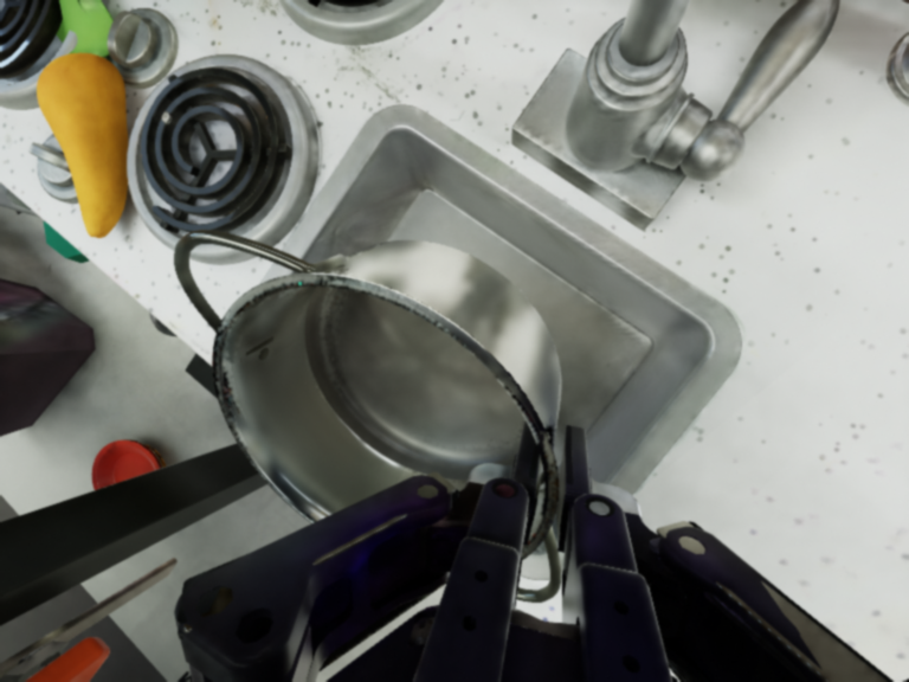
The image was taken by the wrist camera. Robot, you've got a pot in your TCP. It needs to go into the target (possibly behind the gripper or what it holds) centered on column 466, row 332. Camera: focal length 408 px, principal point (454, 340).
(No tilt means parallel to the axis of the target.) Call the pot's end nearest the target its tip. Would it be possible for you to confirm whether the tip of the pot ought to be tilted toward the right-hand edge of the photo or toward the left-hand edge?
It ought to be tilted toward the left-hand edge.

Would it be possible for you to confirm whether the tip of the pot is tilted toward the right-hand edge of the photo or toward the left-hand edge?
It is tilted toward the right-hand edge.

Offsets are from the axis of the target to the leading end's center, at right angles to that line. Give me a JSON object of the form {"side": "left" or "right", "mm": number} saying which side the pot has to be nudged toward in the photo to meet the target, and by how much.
{"side": "right", "mm": 7.4}

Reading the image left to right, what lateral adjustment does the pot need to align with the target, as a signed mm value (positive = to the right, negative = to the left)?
+7.4 mm

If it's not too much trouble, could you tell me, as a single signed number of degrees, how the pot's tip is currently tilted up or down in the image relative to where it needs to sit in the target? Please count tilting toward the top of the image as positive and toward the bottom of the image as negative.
+29°

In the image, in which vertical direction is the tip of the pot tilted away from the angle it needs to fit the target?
Up

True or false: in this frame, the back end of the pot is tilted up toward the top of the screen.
False

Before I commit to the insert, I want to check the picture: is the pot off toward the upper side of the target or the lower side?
It's off toward the lower side in the picture.

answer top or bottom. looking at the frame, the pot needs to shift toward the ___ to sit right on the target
top

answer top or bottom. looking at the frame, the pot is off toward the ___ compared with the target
bottom
